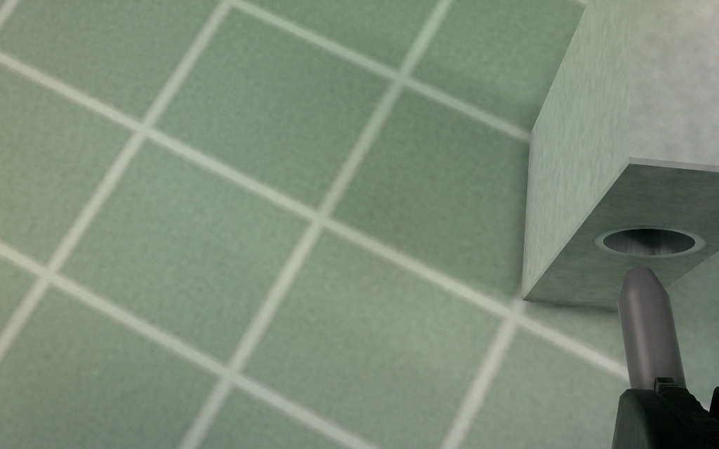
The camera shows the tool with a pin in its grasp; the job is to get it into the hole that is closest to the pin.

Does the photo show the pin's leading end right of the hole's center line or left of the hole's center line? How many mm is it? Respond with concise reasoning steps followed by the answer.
Leading end at [638, 271], hole at [648, 242]
Gap along the axis ≈ 3.7 mm
Pushed straight in, it lands at [638, 249]
Its miss has a component of 9.5 px left
Scale that way ≈ 6.59 px/mm
Offset = 9.5 / 6.59 = 1.4 mm
Answer: 1.4 mm left

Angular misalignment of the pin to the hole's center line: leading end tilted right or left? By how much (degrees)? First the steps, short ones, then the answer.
Leading end at [638, 271]
10 mm back along its center line: [648, 330]
If it were straight, that would be at [637, 331]
The difference has a component of 10.7 px right
At about 6.74 px/mm, that's 10.7 / 6.74 = 1.6 mm
Its back end leans asin(1.6 / 10) = 9° that way, so its leading end points left
Answer: 9° left

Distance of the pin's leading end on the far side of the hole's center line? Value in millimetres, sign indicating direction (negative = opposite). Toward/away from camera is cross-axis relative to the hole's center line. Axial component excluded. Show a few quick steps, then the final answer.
Leading end at [638, 271], hole at [648, 242]
Gap along the axis ≈ 3.7 mm
Pushed straight in, it lands at [638, 249]
Its miss has a component of 6.9 px farther from the camera
Scale that way ≈ 1.87 px/mm
Offset = 6.9 / 1.87 = 3.7 mm
Answer: 3.7

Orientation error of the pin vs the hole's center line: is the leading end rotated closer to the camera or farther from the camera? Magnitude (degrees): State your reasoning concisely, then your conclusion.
If it were straight, the pin would be seen about 74° from end-on
It's seen about 70° from end-on
Its back end leans 74 - 70 = 4° closer to the camera, so its leading end points farther from the camera
Answer: 4° farther
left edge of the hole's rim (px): [603, 242]
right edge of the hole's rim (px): [695, 243]
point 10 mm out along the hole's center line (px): [647, 304]
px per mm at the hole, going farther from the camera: 1.9
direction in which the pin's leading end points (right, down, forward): [-0.01, -0.90, 0.43]
